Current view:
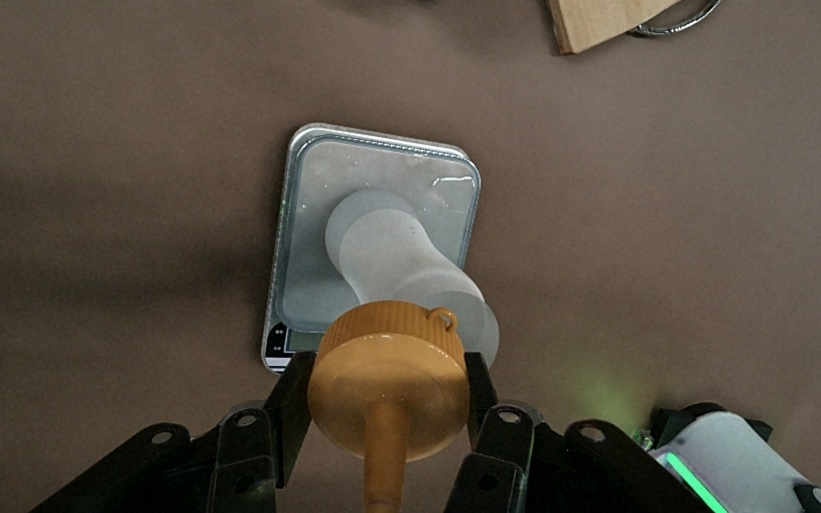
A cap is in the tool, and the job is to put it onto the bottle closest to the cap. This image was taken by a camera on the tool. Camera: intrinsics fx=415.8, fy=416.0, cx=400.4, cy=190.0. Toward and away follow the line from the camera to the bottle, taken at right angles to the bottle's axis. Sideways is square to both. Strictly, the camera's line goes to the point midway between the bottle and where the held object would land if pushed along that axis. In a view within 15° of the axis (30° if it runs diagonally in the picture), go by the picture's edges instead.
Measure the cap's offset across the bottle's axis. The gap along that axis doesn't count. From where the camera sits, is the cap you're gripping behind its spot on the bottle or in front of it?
In front
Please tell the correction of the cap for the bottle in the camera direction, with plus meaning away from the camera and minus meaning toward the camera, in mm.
+10.6 mm
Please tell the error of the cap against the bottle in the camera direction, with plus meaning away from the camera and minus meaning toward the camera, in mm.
-10.6 mm
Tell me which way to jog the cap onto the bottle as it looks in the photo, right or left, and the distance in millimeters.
Right, 20.1 millimeters
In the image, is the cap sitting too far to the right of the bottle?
No
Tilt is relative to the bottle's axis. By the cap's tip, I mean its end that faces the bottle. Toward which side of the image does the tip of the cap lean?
Right
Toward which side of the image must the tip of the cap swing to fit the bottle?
Left
